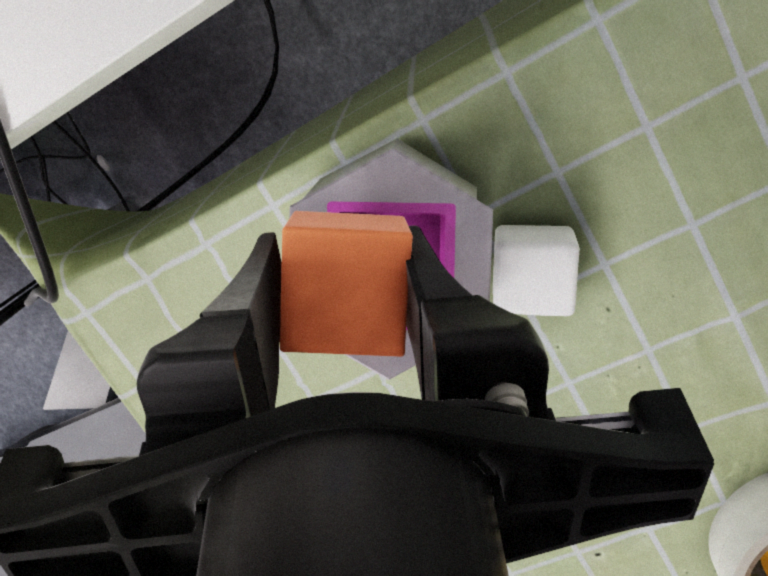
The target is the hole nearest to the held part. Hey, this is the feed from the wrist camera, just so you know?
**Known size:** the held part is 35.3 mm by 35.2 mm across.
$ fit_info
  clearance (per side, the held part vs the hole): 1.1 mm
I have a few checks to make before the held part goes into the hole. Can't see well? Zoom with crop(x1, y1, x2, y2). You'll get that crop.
crop(120, 110, 480, 470)
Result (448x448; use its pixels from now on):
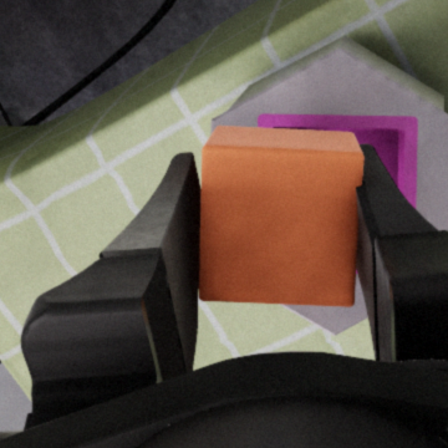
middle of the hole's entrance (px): (337, 195)
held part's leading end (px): (282, 196)
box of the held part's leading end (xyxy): [212, 124, 355, 264]
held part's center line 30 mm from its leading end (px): (281, 223)
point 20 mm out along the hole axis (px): (341, 202)
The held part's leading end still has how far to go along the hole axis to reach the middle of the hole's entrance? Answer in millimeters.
Can't tell exactly from nearly end-on: probably 4 to 30 mm. A side view would help.
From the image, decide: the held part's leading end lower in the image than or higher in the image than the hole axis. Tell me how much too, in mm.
higher, 1.7 mm
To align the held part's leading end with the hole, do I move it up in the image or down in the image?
down
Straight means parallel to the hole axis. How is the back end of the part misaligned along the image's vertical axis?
Tilted down
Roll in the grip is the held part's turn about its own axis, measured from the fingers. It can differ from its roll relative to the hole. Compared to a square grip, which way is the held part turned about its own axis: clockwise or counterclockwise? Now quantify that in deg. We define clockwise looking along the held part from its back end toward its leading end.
clockwise, 7°
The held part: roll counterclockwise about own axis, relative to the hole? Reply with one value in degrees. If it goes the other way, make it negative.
-2
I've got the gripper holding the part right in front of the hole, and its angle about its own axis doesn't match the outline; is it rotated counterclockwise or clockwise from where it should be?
It's rotated 2° clockwise from where it should be.
